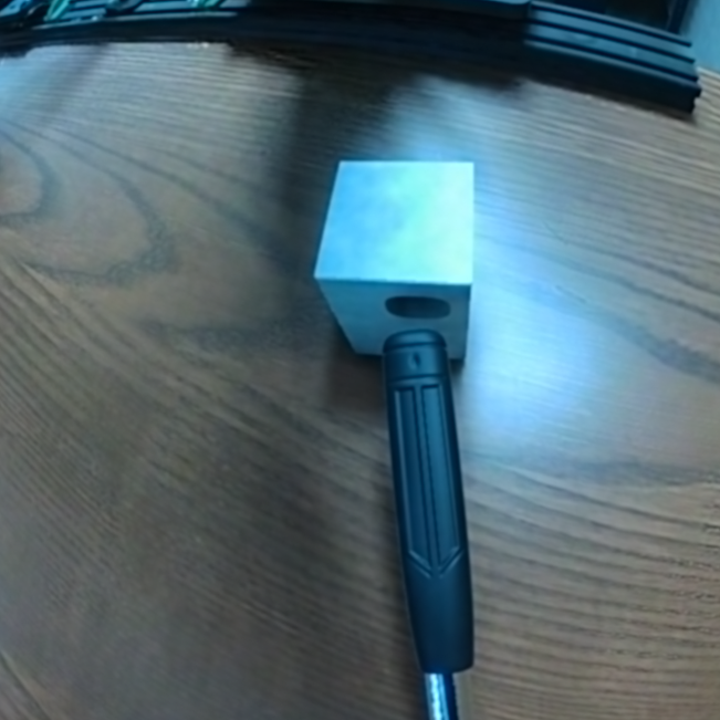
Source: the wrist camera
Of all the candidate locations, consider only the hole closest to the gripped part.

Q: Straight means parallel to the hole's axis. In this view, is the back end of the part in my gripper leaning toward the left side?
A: No
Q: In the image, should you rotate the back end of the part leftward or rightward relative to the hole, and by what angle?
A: Leftward, 9.8°
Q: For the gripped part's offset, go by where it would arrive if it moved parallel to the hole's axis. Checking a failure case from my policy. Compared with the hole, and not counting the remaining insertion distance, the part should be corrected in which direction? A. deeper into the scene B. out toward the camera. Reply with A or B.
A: A
